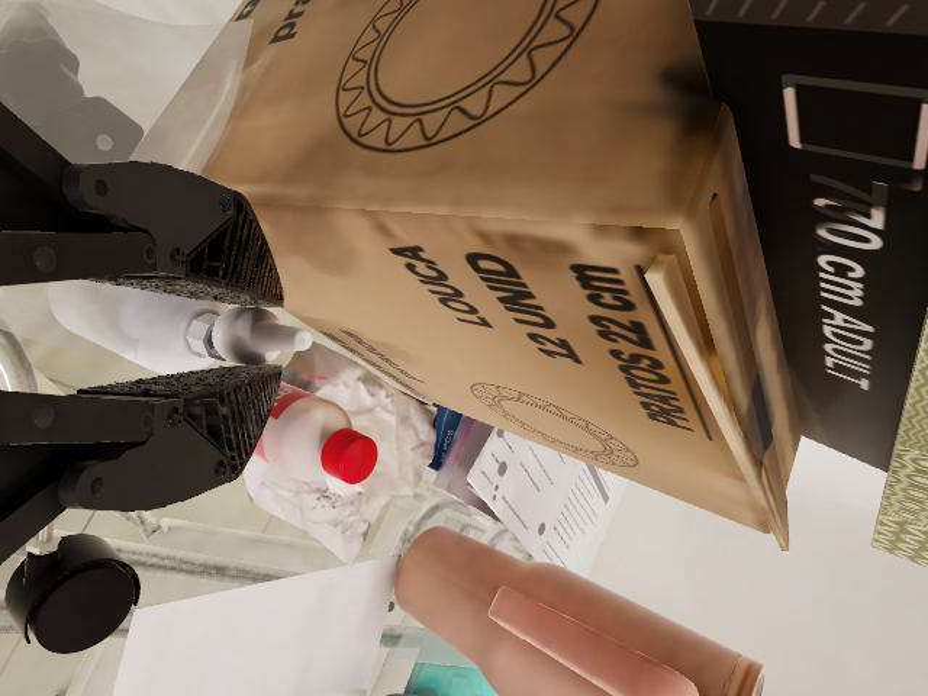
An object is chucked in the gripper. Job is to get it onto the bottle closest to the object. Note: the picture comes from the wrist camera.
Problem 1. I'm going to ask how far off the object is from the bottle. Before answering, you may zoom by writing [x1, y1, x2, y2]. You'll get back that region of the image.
[160, 220, 350, 410]
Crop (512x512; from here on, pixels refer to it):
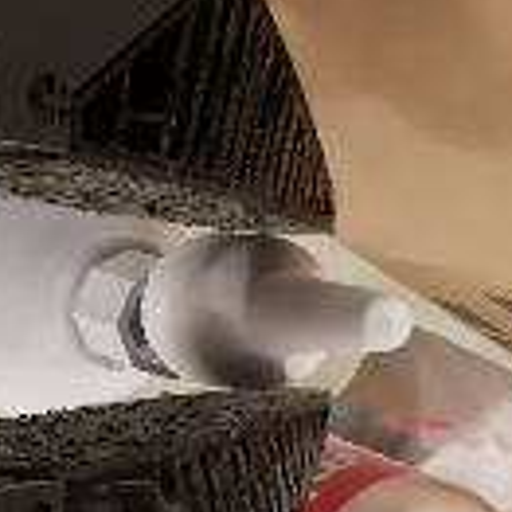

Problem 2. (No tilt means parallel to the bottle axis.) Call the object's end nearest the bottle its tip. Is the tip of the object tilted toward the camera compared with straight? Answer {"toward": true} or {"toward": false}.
{"toward": false}

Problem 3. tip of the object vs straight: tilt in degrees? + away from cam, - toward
+7.8°

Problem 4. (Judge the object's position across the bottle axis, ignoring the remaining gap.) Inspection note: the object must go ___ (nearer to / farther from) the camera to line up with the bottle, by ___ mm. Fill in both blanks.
Nearer to, 4 mm

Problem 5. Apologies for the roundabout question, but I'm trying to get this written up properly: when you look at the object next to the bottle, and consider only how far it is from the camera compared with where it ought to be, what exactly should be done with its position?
Move it closer to the camera

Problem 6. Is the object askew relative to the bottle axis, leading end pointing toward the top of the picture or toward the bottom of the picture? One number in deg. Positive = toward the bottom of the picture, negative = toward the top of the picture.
6.2

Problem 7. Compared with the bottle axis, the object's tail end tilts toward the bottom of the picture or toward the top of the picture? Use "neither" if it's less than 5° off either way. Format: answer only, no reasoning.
up
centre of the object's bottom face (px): (216, 309)
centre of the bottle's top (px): (174, 322)
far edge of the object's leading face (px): (286, 332)
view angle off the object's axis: 24.4°
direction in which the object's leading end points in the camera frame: [-0.72, -0.05, 0.70]
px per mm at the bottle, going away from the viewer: 7.5
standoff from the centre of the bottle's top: 2 mm
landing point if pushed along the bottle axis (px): (209, 307)
